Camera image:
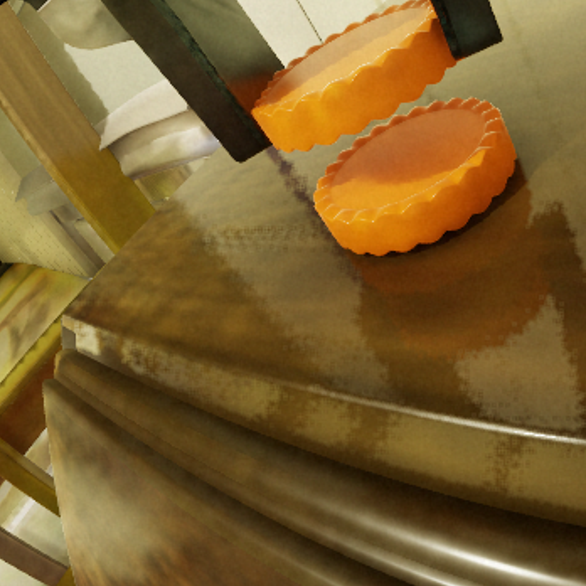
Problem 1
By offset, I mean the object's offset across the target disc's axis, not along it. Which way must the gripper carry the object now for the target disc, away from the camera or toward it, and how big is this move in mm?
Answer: Toward the camera, 2 mm.

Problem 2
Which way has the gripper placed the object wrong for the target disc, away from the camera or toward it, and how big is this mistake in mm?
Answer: Away from the camera, 2 mm.
